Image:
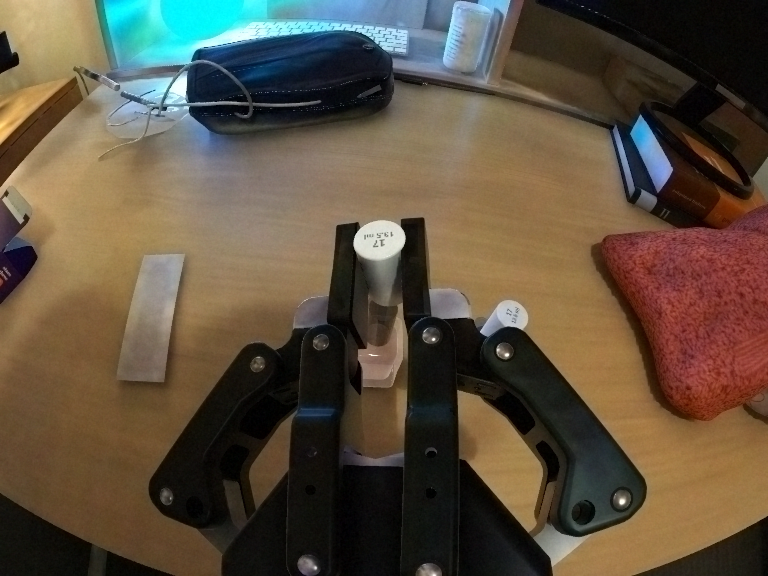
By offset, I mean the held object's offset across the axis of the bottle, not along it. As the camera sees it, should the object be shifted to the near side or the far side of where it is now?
the far side
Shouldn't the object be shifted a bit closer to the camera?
No
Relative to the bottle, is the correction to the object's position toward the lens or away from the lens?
Away from the lens
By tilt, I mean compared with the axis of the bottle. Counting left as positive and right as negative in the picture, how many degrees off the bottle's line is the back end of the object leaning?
14°
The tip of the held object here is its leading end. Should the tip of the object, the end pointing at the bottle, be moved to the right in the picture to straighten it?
No
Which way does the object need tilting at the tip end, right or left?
Left
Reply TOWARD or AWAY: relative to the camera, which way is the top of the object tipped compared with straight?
TOWARD
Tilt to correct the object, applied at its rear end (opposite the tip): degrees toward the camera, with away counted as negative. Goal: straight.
-4°
